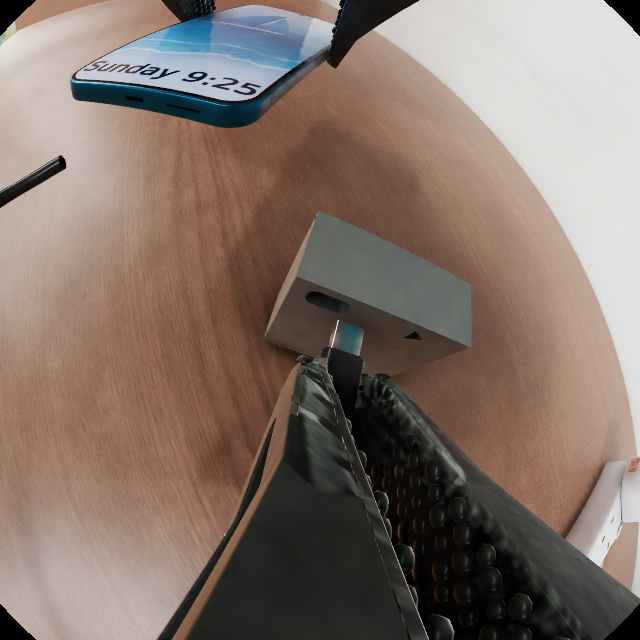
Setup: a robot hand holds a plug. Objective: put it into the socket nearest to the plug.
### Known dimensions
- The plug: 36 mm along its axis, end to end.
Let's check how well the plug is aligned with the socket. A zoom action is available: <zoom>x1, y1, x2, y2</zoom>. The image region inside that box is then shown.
<zoom>250, 260, 430, 440</zoom>
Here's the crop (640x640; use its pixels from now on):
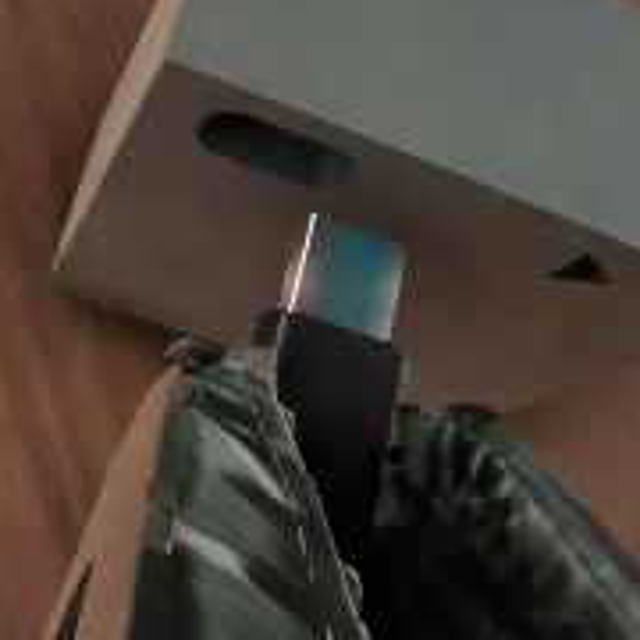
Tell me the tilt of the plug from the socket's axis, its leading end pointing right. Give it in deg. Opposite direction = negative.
0
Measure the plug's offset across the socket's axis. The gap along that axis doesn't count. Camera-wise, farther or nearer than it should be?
Farther
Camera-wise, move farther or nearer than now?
Nearer
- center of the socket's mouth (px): (278, 153)
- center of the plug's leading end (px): (354, 232)
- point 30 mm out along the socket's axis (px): (170, 572)
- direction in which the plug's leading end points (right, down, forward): [0.24, -0.89, 0.38]
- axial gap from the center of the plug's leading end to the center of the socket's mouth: 3 mm
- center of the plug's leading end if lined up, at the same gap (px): (268, 194)
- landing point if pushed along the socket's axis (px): (363, 191)
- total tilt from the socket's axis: 2 degrees
